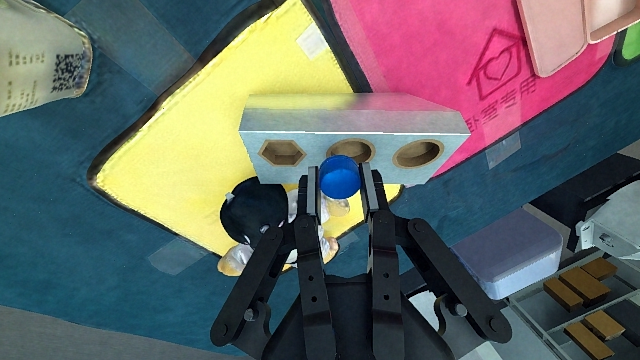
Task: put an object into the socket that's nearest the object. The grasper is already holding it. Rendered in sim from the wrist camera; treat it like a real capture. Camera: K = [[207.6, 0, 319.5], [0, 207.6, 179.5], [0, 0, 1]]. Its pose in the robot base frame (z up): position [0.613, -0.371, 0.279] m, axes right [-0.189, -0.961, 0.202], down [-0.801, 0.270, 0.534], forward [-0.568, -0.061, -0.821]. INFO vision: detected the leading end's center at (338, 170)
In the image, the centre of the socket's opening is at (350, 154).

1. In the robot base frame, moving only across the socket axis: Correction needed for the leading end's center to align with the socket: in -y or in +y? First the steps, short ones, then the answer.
Move right ≈ 10.7 mm, along [-0.04, -0.97, 0.25]
Move away from the camera ≈ 7.9 mm, along [-0.92, -0.07, -0.40]
y: 10.7 × -0.97 + 7.9 × -0.07 = -10.9 mm
Final answer: -y

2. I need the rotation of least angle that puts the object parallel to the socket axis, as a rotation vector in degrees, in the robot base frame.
[-2, -18, 4]

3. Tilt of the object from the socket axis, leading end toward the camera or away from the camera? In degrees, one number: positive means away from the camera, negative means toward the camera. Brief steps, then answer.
If it were straight, the object would be seen about 57° from end-on
It's seen about 38° from end-on
Its tail end leans 57 - 38 = 19° toward the camera, so its leading end points away from the camera
Final answer: 19

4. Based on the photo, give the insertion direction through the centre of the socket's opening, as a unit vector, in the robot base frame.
[0.40, -0.25, -0.88]

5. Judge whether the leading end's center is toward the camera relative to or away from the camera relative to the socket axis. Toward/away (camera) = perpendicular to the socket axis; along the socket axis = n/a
toward
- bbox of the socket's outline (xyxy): [330, 141, 371, 166]
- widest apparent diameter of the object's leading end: 39 px
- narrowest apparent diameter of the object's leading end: 31 px
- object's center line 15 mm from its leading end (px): (339, 184)
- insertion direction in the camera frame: [-0.02, -0.86, 0.51]
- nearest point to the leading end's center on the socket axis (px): (353, 175)
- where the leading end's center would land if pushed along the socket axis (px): (337, 150)
